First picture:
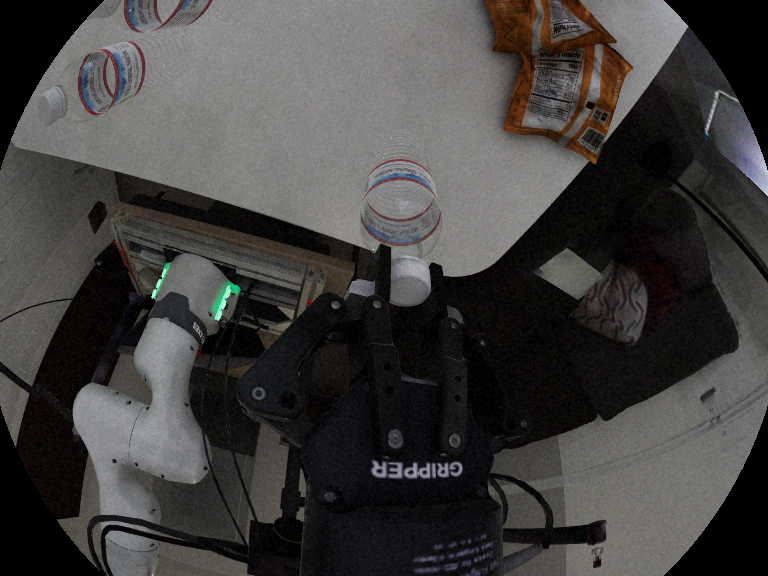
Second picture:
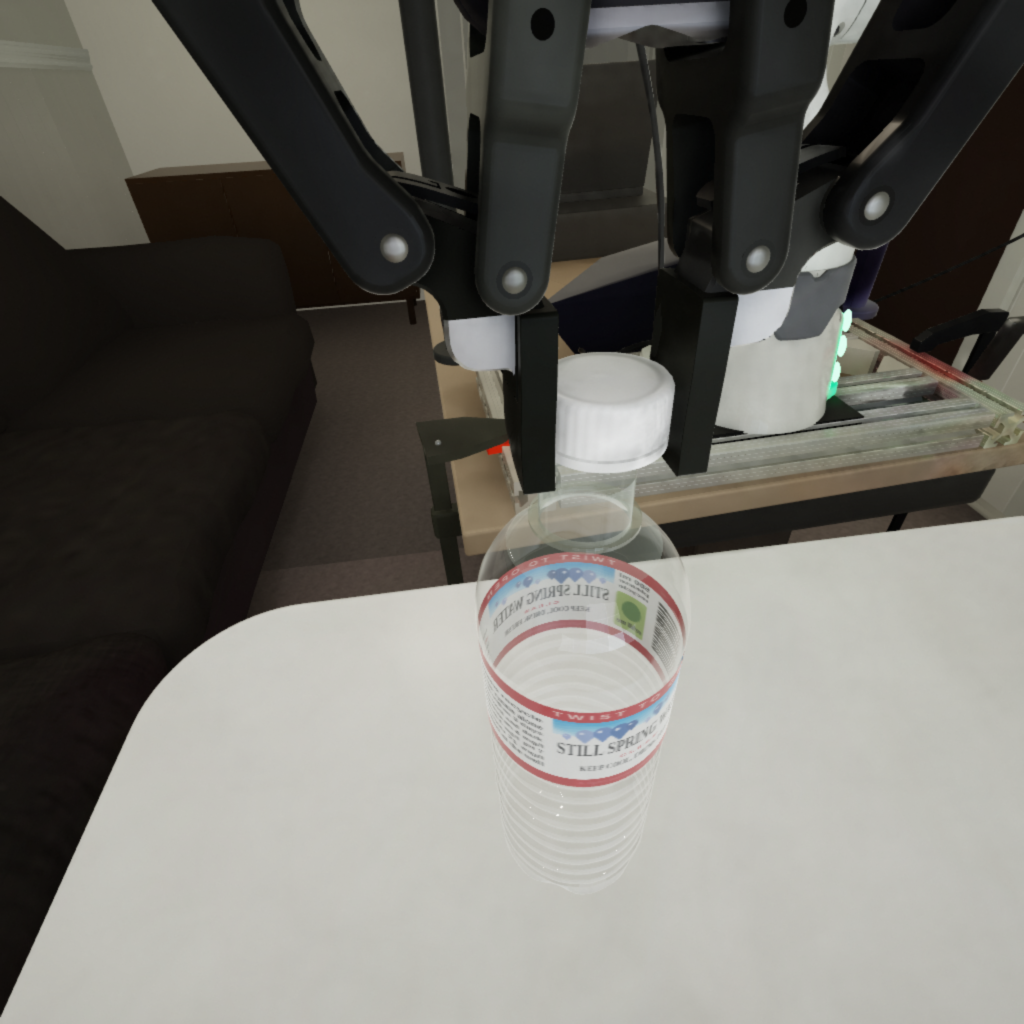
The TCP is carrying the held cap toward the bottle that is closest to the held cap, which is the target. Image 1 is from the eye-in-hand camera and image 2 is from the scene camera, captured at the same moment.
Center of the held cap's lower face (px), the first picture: [405, 273]
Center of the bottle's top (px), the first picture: [400, 251]
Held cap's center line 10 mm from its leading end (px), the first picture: [405, 285]
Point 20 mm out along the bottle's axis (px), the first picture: [401, 273]
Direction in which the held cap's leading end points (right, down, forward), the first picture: [0.04, -0.75, 0.66]
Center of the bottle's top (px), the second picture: [584, 512]
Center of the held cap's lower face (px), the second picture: [601, 437]
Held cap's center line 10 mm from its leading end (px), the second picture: [604, 396]
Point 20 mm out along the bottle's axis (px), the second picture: [587, 446]
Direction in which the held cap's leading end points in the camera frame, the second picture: [0.04, 0.78, 0.62]
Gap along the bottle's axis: 26 mm
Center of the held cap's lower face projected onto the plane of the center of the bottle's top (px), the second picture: [596, 529]
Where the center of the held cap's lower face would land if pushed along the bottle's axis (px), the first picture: [404, 243]
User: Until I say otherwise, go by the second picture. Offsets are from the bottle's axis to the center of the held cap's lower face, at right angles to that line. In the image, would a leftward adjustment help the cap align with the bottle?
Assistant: Yes
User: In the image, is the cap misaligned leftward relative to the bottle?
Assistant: No
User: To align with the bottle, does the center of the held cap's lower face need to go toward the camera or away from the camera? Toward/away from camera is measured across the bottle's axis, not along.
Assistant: Away
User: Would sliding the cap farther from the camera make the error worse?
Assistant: No
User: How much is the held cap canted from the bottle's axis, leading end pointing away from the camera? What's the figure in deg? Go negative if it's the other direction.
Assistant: 0
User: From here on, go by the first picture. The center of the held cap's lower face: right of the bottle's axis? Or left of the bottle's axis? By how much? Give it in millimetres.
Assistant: Right, 2 mm
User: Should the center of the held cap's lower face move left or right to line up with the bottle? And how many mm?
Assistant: Left, 2 mm
